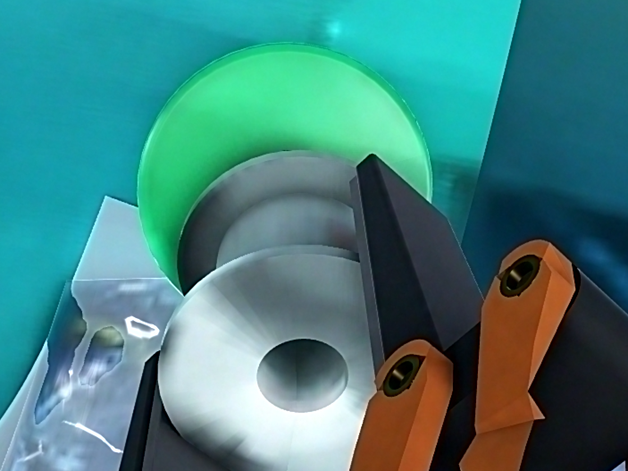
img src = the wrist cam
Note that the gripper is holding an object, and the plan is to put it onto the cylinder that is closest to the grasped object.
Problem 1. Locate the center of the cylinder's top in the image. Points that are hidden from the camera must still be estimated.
(288, 192)
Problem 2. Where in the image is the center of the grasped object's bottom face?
(299, 258)
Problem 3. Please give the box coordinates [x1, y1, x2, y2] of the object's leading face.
[178, 150, 418, 355]
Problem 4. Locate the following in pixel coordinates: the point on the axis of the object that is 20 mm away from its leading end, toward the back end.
(301, 312)
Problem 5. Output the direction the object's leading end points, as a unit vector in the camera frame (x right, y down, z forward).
[-0.08, -0.45, 0.89]
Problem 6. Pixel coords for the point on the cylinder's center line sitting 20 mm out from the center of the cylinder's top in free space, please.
(298, 208)
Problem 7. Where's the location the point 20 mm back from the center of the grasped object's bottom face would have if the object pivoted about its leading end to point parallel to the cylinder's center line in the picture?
(311, 281)
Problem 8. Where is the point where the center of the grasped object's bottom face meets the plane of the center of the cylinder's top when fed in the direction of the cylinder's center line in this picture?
(292, 243)
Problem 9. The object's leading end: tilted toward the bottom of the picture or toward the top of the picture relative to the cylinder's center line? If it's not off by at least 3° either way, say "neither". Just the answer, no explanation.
up
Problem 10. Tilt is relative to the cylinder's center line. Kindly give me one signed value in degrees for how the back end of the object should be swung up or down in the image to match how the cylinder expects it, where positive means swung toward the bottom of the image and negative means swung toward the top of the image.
-18°
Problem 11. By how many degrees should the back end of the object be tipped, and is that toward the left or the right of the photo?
5°, toward the right.
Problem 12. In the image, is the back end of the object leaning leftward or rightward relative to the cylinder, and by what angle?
Leftward, 5°
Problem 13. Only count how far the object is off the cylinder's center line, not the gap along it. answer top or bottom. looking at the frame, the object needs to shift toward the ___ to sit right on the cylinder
top
